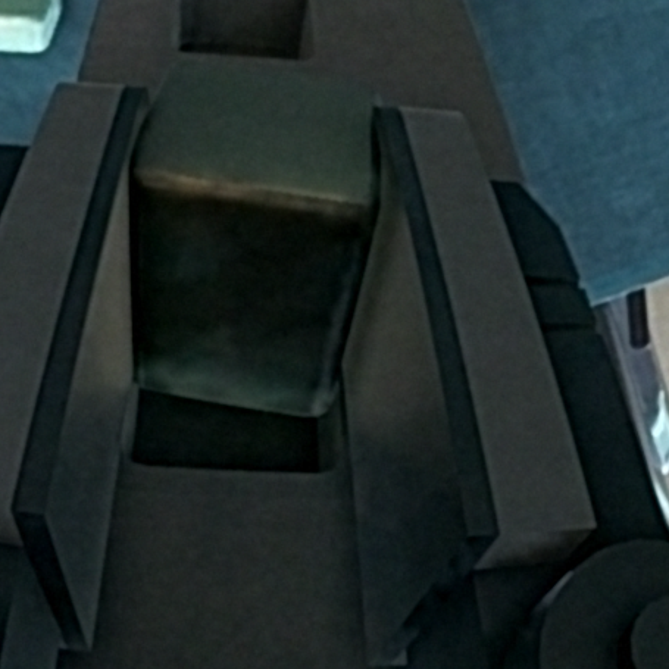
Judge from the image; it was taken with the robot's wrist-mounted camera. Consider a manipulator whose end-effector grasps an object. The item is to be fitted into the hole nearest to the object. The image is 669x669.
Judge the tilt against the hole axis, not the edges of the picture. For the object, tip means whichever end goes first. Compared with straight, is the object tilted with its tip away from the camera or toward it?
It's tilted with its tip toward the camera.
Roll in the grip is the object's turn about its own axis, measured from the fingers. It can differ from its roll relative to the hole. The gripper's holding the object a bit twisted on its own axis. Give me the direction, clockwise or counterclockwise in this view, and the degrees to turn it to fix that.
Counterclockwise, 7°
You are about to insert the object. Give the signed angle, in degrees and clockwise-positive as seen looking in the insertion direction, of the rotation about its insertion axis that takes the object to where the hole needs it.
-8°
